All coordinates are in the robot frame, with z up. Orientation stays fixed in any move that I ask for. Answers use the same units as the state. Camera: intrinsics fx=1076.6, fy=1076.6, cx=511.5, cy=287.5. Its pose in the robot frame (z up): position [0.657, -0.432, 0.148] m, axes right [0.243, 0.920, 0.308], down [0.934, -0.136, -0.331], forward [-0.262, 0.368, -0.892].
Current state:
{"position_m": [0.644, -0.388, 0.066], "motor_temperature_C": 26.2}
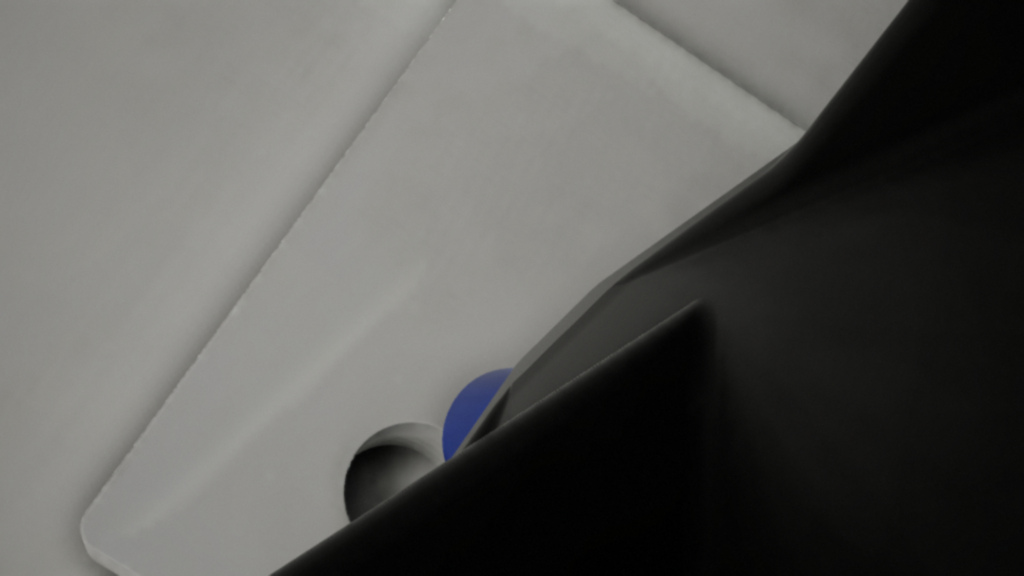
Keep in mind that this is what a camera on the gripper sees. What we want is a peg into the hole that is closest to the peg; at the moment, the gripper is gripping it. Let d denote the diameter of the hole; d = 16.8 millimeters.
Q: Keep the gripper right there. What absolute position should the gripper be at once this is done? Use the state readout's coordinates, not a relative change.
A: [0.644, -0.388, 0.066]
